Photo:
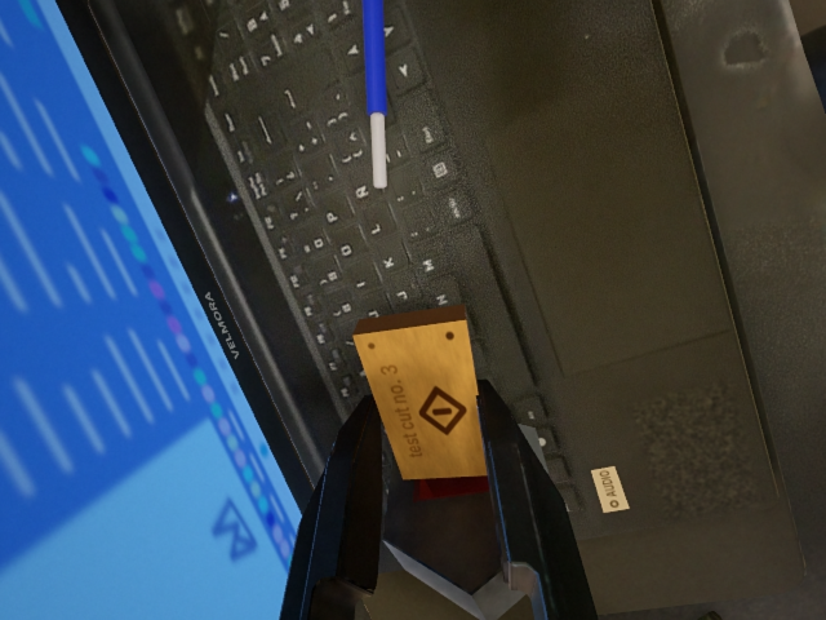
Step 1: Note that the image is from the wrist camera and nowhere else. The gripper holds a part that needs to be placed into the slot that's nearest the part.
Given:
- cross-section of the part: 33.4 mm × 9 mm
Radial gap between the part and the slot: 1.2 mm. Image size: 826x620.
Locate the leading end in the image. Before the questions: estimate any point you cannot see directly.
(446, 467)
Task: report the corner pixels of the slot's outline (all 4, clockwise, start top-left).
(420, 472), (506, 459), (511, 486), (419, 499)
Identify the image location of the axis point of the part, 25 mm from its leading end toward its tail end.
(435, 422)
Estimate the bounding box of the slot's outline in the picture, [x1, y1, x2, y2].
[419, 459, 511, 499]
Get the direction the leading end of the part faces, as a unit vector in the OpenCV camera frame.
[0.21, 0.85, 0.48]
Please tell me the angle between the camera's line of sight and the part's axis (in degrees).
36
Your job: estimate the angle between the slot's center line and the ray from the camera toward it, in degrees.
34
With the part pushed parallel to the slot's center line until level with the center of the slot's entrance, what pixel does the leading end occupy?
(451, 478)
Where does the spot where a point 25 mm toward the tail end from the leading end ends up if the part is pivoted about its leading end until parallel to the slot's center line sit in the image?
(426, 425)
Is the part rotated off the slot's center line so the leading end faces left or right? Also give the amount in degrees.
7° left
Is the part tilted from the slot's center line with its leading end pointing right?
No
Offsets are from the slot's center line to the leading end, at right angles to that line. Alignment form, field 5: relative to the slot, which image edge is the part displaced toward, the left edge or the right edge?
Left edge
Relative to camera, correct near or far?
Near
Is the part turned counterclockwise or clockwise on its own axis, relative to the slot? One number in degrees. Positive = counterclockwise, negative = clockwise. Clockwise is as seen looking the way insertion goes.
0
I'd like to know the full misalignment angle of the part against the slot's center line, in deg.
8
